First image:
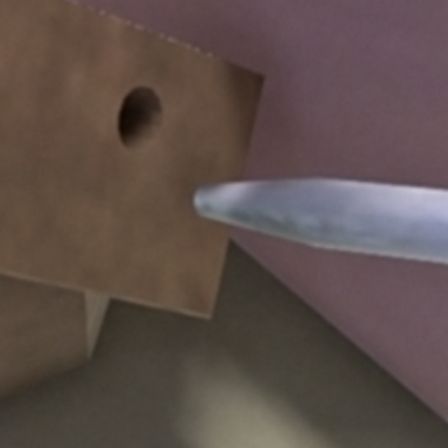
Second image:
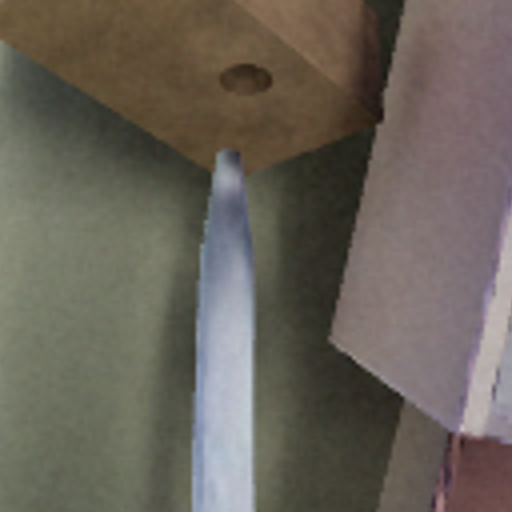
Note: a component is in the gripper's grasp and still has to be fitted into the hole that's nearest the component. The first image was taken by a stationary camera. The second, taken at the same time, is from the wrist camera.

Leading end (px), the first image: (204, 200)
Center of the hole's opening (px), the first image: (140, 119)
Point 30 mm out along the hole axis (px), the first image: (377, 159)
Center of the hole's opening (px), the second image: (246, 80)
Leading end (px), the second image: (229, 156)
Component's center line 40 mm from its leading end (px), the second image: (226, 440)
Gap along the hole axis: 6.6 mm
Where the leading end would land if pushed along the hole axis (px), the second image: (229, 114)
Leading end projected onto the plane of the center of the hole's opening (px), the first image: (156, 191)

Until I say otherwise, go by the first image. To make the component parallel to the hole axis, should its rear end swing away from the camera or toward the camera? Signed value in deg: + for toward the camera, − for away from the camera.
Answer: -4

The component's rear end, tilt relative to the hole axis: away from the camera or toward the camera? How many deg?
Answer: Toward, 4 deg

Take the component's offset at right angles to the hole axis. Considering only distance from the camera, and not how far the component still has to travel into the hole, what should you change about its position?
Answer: Move it closer to the camera

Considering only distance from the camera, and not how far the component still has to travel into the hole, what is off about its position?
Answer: It is too far from the camera

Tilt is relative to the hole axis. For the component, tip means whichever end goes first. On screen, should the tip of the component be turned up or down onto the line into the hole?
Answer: up
